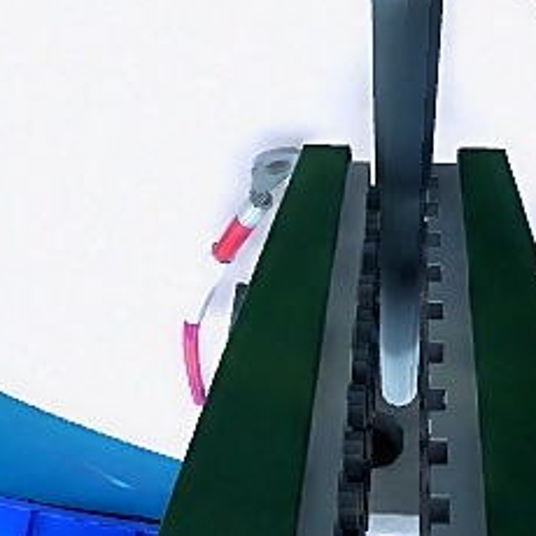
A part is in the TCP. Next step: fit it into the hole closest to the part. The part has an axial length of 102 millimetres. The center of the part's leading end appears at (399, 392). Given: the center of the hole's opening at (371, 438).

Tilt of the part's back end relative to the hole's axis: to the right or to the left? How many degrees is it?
Left, 7 degrees
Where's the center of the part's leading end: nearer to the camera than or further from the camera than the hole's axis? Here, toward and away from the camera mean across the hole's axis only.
Further
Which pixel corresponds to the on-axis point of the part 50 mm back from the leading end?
(402, 210)
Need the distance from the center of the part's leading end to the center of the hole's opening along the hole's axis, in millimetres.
15 mm
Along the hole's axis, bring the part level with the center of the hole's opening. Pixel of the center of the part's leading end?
(388, 420)
